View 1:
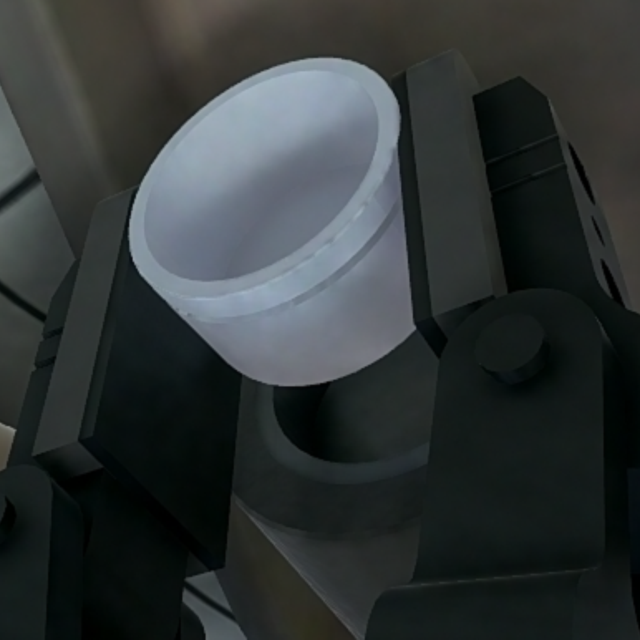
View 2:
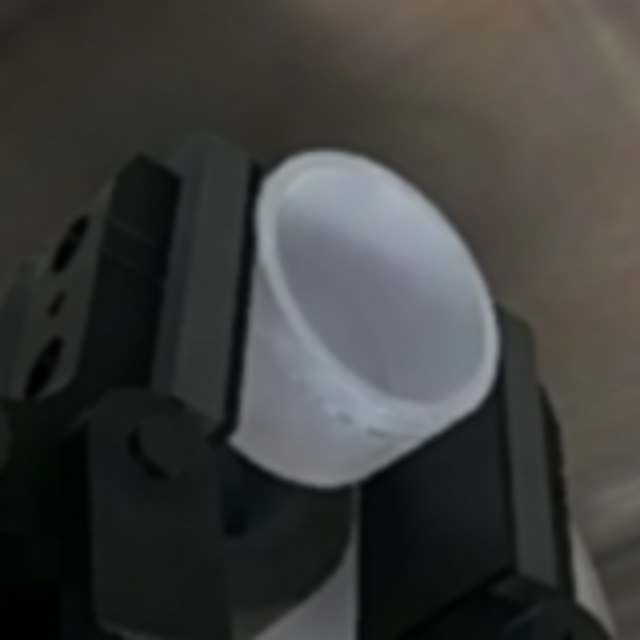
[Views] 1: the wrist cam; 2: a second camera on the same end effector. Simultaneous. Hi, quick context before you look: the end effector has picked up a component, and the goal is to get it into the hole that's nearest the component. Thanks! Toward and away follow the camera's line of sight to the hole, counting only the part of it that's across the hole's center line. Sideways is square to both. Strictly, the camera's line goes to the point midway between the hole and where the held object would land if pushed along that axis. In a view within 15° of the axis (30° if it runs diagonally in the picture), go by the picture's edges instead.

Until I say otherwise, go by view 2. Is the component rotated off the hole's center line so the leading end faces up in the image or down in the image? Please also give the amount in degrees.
up, 4°

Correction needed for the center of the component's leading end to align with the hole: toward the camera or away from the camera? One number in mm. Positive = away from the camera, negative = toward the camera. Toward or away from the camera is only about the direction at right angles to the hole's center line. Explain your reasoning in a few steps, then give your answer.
View 2: leading end at (283, 358), hole at (186, 413)
View 1: leading end at (334, 268), hole at (390, 349)
Let g be the gap along the axis, d the offset away from view 2's camera, and s the offset downward in view 2
s ≈ 2.8 mm
In view 2 it looks 11.4 mm out along the axis: 0.77 g + 0.64 d - 0.01 s = 11.4
In view 1 it looks 0.1 mm across the axis (right is positive): 0.8 d + 0.6 s = 0.1
Solving: g = 16.5 mm, d = -2.0 mm
Answer: +2.0

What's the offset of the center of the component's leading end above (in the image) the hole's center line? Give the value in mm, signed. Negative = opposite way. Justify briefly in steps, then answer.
Leading end at (283, 358), hole at (186, 413)
Gap along the axis ≈ 16.5 mm
Pushed straight in, it lands at (194, 440)
Its miss has a component of 25.3 px down in the image
Scale that way ≈ 8.97 px/mm
Offset = 25.3 / 8.97 = 2.8 mm
Answer: -2.8

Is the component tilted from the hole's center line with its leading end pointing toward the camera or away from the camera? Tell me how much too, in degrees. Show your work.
Leading end at (283, 358)
10 mm back along its center line: (342, 313)
If it were straight, that would be at (342, 304)
The difference has a component of 6.0 px toward the camera
At about 5.36 px/mm, that's 6.0 / 5.36 = 1.1 mm
Its back end leans asin(1.1 / 10) = 6° that way, so its leading end points away from the camera
Answer: away, 6°
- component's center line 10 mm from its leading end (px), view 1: (289, 211)
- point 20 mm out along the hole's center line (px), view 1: (308, 231)
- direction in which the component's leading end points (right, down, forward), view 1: [0.50, 0.63, 0.59]
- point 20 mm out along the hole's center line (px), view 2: (293, 312)
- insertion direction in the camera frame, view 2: [-0.60, 0.59, 0.54]
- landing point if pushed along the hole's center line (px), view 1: (402, 365)
